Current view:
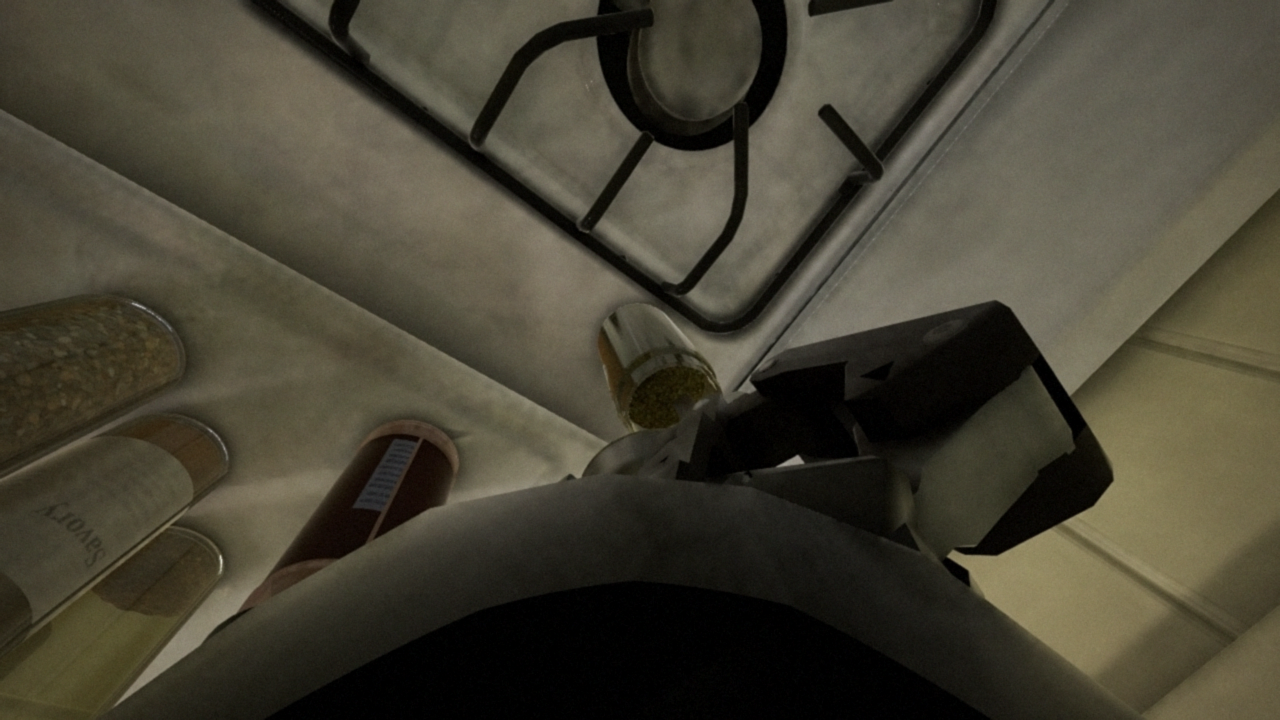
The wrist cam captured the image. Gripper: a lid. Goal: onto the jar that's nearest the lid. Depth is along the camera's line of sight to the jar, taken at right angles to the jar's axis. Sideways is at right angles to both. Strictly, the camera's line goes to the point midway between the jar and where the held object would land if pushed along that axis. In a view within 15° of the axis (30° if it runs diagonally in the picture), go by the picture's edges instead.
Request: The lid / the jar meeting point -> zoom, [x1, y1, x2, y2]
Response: [430, 300, 780, 650]
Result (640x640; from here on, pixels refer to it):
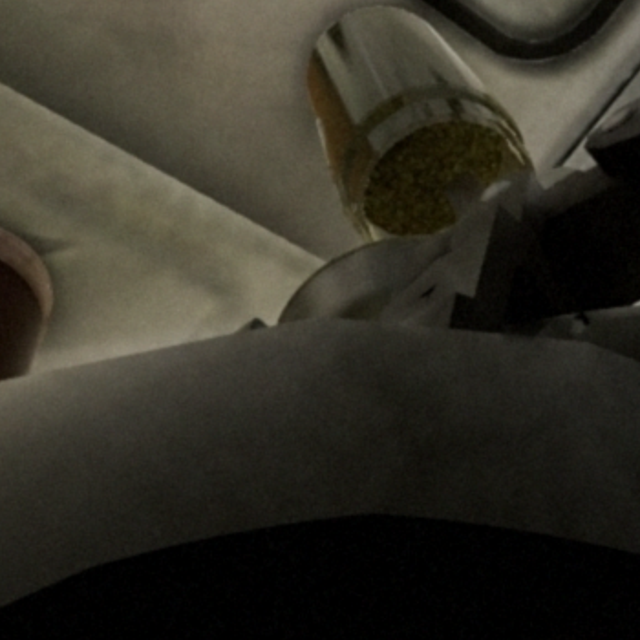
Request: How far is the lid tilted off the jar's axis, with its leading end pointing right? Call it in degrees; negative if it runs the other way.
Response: 0
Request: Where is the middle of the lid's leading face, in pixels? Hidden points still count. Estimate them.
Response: (399,345)
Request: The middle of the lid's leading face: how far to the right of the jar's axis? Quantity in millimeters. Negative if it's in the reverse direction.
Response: -19.6
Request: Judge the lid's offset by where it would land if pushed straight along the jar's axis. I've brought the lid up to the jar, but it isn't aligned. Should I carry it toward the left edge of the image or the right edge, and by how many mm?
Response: The right edge, 19.6 mm
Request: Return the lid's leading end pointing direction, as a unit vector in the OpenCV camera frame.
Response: [-0.18, -0.37, 0.91]
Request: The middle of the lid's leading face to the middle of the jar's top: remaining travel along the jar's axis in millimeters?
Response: 34.7 mm
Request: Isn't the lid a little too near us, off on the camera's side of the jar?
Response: No
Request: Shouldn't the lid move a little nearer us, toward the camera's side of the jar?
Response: Yes
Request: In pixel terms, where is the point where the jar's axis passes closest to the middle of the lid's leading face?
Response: (496,290)
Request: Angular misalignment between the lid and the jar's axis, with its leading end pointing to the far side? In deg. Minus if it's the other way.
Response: -1
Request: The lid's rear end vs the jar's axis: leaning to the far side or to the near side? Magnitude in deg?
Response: Far side, 1 deg
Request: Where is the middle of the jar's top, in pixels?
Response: (447,200)
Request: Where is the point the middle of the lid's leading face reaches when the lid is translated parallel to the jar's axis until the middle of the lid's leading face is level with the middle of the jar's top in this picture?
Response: (368,245)
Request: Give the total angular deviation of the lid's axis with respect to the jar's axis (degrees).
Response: 1 deg
